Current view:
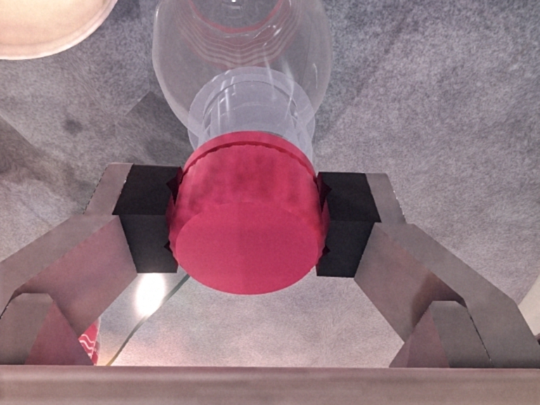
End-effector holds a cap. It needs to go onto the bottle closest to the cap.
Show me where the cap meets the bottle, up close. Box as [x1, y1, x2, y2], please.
[140, 70, 360, 290]
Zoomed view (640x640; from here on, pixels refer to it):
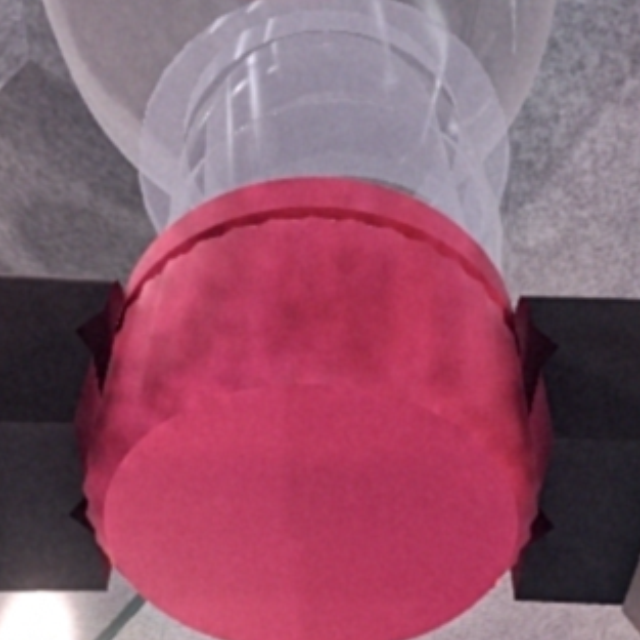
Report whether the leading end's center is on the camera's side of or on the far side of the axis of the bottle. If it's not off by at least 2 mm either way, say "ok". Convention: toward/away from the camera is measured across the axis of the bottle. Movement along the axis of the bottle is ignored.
Far side
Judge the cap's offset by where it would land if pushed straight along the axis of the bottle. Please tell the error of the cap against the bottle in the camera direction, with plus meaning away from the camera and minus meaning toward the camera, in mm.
+3.9 mm
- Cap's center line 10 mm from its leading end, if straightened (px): (326, 439)
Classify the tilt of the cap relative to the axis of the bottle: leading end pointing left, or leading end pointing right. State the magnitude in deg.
4° right
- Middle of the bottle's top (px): (340, 295)
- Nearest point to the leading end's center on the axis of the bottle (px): (341, 307)
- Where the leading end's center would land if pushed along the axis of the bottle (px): (318, 336)
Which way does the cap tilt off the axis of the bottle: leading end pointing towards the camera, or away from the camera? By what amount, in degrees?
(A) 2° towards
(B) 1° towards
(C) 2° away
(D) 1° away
C
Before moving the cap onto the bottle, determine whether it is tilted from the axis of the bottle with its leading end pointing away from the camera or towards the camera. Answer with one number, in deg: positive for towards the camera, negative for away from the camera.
-2
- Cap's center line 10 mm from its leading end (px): (316, 437)
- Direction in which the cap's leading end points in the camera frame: [-0.02, -0.67, 0.74]
